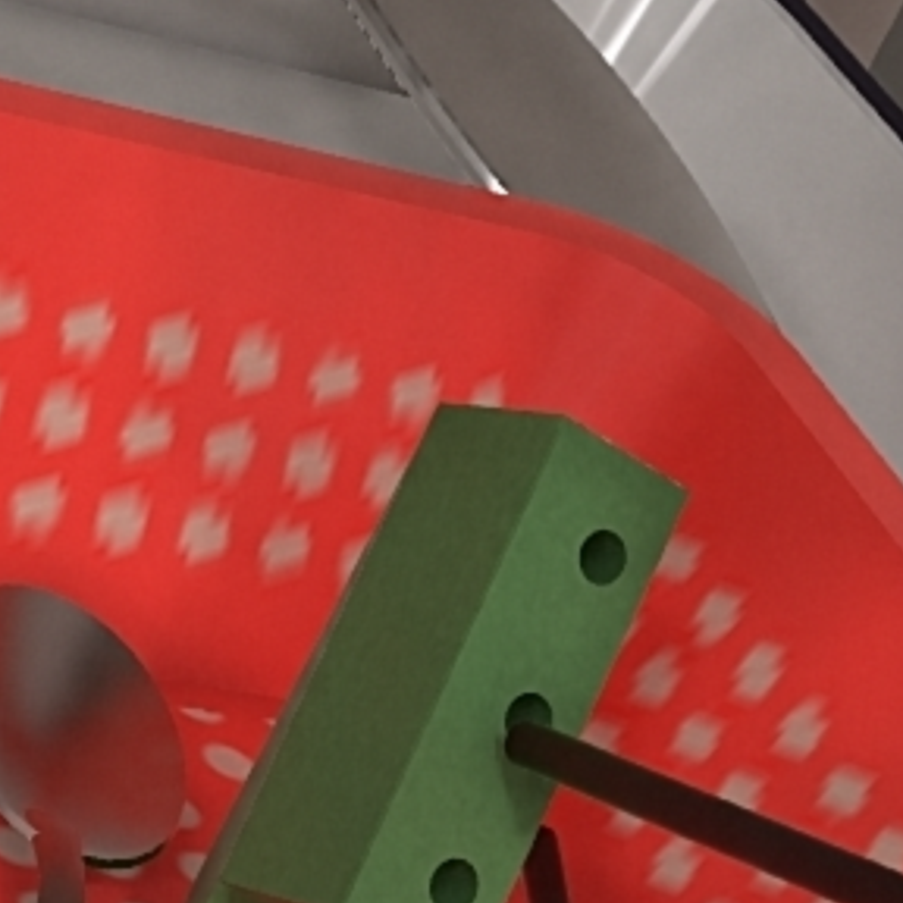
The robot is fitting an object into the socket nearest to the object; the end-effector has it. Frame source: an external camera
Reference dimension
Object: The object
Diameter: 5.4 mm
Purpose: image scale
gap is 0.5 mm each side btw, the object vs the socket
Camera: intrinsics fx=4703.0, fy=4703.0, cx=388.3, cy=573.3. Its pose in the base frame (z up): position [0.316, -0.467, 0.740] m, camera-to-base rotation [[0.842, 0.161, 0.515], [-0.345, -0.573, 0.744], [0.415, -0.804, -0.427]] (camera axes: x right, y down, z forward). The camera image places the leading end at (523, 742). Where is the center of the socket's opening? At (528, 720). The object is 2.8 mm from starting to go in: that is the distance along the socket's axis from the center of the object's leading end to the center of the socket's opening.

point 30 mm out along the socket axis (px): (680, 751)
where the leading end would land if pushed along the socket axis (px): (510, 739)
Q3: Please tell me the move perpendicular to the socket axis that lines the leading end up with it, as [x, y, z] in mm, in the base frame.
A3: [2.0, 1.2, 2.1]
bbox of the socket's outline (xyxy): [504, 692, 552, 749]
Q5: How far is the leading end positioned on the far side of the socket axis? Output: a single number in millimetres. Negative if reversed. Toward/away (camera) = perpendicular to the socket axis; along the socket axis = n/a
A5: -1.9
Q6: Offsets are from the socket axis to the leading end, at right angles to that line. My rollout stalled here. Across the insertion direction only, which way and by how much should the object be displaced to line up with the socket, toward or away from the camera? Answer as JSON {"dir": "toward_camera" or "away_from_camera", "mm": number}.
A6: {"dir": "away_from_camera", "mm": 1.9}
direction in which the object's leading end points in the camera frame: [-0.49, -0.19, 0.85]
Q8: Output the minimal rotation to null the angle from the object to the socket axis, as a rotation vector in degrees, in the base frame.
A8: [-6, 0, 0]
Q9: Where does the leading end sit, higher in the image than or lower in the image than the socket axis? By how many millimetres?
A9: lower, 2.5 mm
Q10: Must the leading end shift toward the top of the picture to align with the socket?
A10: yes
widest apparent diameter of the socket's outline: 57 px
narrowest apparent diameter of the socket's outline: 47 px
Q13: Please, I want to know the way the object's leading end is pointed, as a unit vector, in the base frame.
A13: [-0.01, 0.91, -0.42]
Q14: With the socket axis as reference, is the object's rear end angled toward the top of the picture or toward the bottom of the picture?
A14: down
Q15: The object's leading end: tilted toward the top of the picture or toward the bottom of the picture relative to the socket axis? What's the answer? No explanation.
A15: up
